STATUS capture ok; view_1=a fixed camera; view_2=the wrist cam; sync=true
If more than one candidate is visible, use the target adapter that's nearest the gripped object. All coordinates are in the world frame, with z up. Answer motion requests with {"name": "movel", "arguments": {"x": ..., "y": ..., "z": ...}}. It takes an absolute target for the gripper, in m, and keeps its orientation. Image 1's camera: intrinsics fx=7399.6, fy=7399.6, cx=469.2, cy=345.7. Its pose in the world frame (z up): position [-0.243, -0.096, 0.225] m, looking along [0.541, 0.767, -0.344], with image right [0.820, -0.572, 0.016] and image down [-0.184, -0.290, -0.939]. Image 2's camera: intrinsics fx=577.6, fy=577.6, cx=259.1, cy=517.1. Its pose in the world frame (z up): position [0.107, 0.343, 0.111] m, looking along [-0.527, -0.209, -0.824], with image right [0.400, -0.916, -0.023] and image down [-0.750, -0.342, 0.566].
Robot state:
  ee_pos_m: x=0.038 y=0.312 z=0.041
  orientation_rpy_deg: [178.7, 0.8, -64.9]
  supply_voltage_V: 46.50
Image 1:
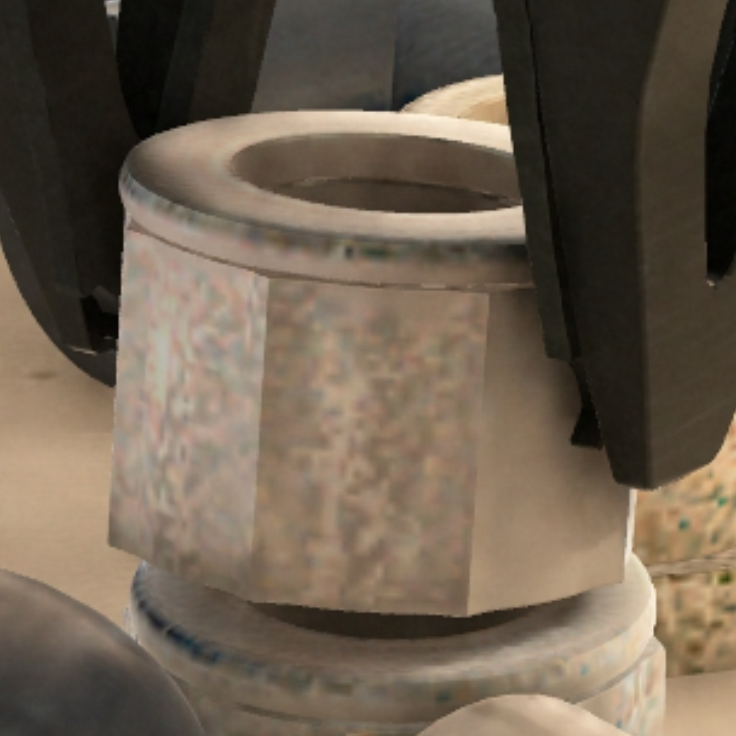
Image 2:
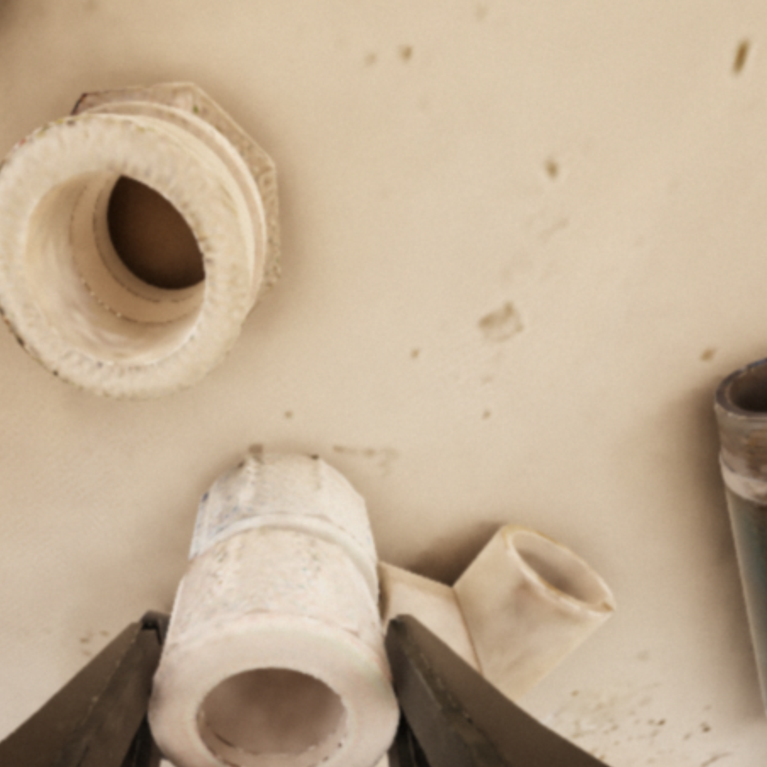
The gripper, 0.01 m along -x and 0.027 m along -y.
{"name": "movel", "arguments": {"x": 0.028, "y": 0.285, "z": 0.041}}
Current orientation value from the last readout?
[178.7, 0.8, -64.9]
